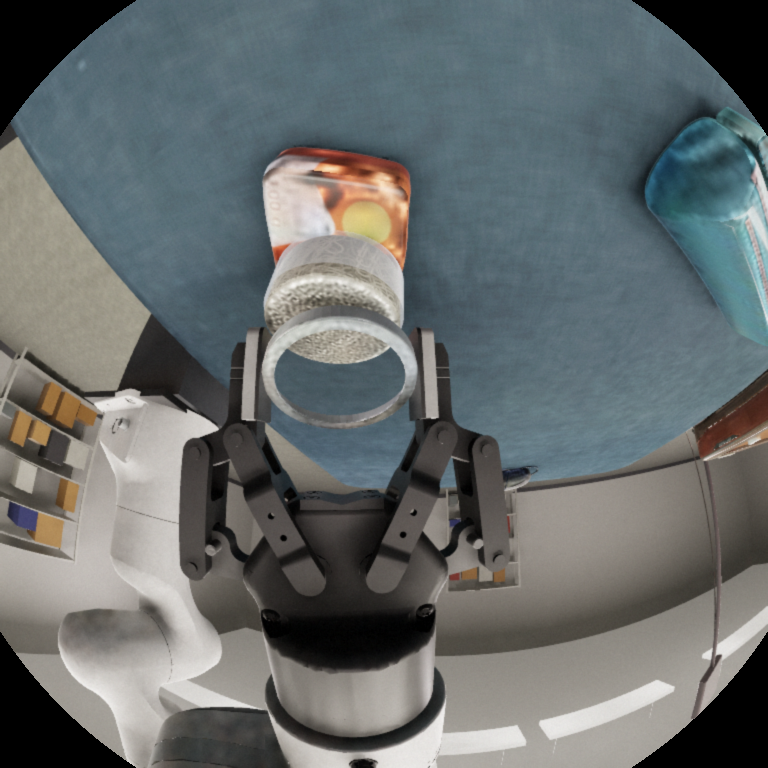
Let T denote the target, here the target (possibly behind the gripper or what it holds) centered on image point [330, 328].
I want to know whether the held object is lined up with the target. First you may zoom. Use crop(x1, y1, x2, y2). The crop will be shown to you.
crop(240, 230, 480, 470)
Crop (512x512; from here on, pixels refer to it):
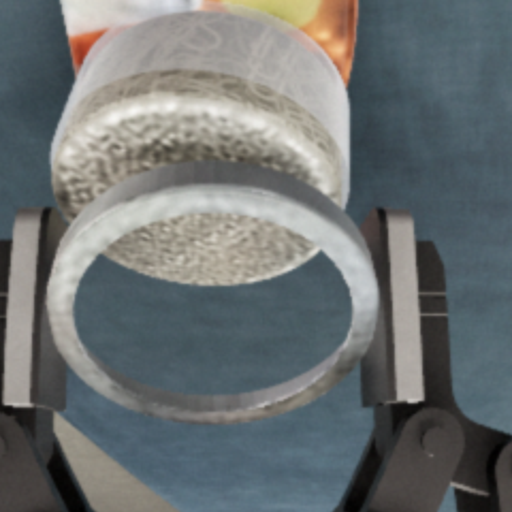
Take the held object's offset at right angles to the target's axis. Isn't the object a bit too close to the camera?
No
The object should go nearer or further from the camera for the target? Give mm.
Nearer, 10 mm.
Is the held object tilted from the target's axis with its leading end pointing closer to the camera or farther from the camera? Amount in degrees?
15.9 degrees farther
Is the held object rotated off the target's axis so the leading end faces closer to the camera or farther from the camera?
Farther
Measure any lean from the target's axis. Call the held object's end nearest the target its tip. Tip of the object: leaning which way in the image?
Left
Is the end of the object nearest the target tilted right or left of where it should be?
left
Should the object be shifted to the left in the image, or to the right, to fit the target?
It should be shifted to the left.
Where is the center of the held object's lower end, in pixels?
(213, 298)
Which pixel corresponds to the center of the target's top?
(193, 210)
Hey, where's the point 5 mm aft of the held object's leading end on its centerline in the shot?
(212, 316)
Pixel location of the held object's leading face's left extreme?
(52, 285)
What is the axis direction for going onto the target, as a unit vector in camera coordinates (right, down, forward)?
[0.03, -0.87, 0.48]
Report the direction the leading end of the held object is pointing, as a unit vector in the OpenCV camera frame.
[-0.10, -0.72, 0.69]
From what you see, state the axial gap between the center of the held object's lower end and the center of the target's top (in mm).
12
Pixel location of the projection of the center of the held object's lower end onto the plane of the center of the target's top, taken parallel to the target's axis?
(219, 245)
